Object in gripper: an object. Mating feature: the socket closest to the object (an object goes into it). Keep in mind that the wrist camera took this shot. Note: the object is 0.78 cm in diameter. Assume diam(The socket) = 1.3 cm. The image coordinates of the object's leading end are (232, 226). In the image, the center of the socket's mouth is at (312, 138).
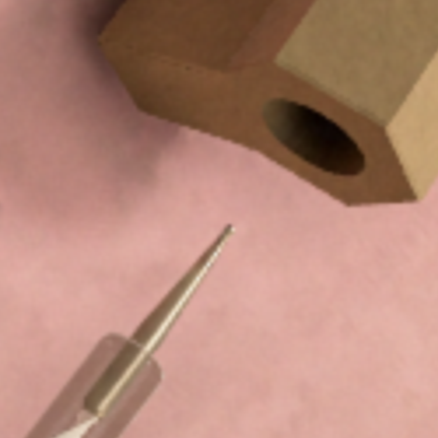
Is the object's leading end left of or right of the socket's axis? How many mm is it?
Left, 1.8 mm
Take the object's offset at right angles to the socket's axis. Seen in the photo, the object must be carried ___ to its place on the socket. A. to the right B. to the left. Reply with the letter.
A
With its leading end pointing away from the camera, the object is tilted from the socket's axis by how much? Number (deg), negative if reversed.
-5
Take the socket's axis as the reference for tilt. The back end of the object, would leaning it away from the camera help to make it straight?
No
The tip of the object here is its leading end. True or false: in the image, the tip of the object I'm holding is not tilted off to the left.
True
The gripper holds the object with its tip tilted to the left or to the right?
The tip is tilted to the right.
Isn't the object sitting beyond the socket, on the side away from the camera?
No
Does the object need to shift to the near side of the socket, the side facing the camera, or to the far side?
far
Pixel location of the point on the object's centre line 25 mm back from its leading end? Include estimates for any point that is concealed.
(88, 415)
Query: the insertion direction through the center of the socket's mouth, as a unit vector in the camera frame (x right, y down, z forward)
[0.57, -0.77, 0.28]
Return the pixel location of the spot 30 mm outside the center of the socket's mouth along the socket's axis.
(164, 357)
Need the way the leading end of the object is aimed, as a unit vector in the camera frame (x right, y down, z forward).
[0.61, -0.77, 0.19]
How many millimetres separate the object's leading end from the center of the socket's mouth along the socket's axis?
15.1 mm
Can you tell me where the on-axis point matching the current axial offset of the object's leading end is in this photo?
(239, 246)
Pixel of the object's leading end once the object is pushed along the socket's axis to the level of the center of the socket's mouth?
(307, 117)
